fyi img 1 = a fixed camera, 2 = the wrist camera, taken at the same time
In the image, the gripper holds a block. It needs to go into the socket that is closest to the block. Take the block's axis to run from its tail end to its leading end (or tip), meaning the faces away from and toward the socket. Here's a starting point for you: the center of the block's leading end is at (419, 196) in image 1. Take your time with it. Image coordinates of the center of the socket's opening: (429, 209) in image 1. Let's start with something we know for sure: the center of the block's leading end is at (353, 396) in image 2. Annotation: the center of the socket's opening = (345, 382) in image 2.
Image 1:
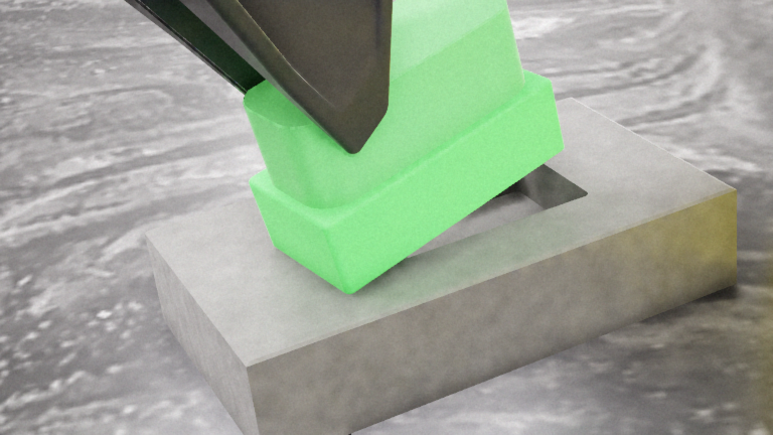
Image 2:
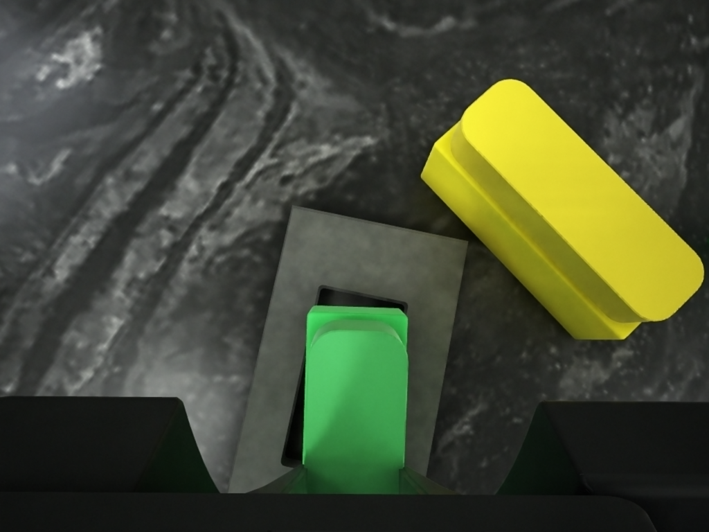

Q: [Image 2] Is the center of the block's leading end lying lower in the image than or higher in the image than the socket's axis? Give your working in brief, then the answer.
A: Leading end at (353, 396), socket at (345, 382)
Gap along the axis ≈ 6.1 mm
Pushed straight in, it lands at (353, 394)
Its miss has a component of 12.7 px down in the image
Scale that way ≈ 2.83 px/mm
Offset = 12.7 / 2.83 = 4.5 mm
Final answer: lower
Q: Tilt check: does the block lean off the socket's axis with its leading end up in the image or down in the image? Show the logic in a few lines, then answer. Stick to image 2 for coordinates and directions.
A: Leading end at (353, 396)
30 mm back along its center line: (354, 426)
If it were straight, that would be at (354, 407)
The difference has a component of 19.3 px down in the image
At about 3.51 px/mm, that's 19.3 / 3.51 = 5.5 mm
Its tail end leans asin(5.5 / 30) = 11° that way, so its leading end points up in the image
Final answer: up
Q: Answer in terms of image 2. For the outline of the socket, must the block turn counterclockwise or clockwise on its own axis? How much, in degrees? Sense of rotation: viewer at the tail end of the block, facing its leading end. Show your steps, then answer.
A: Across its leading end, its midline runs from (308, 395) to (398, 398)
Matched to the socket, that would run from (309, 387) to (397, 405)
So it's rolled about 10° counterclockwise
Final answer: clockwise, 10°
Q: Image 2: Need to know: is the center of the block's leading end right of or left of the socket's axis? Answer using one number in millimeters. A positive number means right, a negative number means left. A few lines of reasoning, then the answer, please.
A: Leading end at (353, 396), socket at (345, 382)
Gap along the axis ≈ 6.1 mm
Pushed straight in, it lands at (353, 394)
Its miss has a component of 7.5 px right
Scale that way ≈ 2.77 px/mm
Offset = 7.5 / 2.77 = 2.7 mm
Final answer: 2.7
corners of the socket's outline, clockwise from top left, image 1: (271, 223), (514, 144), (590, 194), (330, 284)
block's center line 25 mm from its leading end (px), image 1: (391, 103)
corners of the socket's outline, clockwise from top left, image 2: (319, 284), (408, 302), (373, 485), (279, 465)
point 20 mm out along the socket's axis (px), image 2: (345, 387)
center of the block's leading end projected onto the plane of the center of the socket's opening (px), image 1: (422, 220)
